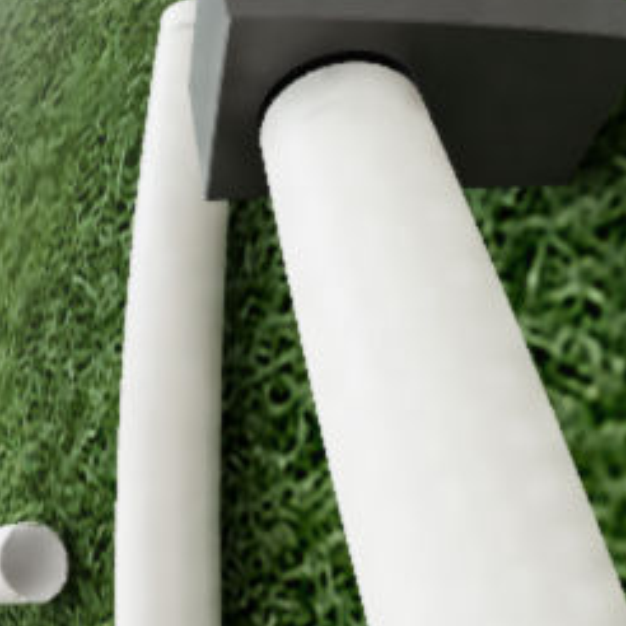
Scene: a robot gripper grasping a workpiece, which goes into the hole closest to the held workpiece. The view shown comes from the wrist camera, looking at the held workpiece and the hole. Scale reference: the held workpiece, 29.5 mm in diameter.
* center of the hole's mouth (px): (339, 115)
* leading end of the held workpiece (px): (343, 129)
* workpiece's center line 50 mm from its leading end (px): (416, 363)
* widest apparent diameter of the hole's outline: 168 px
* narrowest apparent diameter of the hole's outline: 114 px
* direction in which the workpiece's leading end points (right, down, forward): [-0.25, -0.77, 0.59]
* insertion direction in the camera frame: [-0.27, -0.82, 0.50]
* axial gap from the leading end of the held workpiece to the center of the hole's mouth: 0.41 cm
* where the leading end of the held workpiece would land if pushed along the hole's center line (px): (338, 113)
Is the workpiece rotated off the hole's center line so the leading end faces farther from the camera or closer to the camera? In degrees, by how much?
farther, 6°
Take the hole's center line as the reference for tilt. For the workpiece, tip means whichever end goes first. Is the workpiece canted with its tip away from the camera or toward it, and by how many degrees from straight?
Tip away from the camera, 6°
